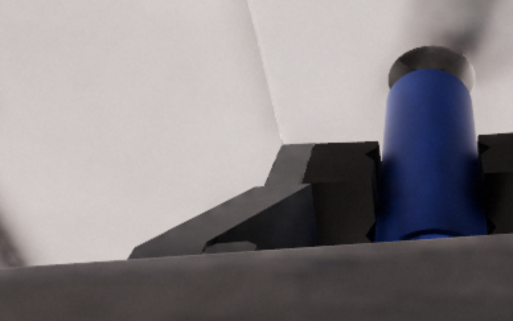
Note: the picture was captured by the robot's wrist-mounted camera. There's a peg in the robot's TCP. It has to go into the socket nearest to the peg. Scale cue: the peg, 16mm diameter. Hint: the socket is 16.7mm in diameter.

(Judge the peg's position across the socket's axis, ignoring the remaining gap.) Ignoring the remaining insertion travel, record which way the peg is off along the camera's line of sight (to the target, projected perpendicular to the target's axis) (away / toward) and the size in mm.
Toward, 1.6 mm
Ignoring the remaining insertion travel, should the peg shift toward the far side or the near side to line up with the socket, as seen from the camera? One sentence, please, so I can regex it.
It should shift toward the far side.
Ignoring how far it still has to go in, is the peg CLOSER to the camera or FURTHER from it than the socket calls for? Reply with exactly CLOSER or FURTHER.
CLOSER
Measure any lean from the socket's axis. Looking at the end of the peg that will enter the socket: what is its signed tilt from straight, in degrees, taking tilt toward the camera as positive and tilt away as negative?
-13°
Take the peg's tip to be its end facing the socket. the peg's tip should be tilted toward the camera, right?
yes
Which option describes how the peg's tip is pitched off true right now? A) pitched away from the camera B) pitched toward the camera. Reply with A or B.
A
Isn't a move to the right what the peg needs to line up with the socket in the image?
Yes
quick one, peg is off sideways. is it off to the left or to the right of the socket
to the left
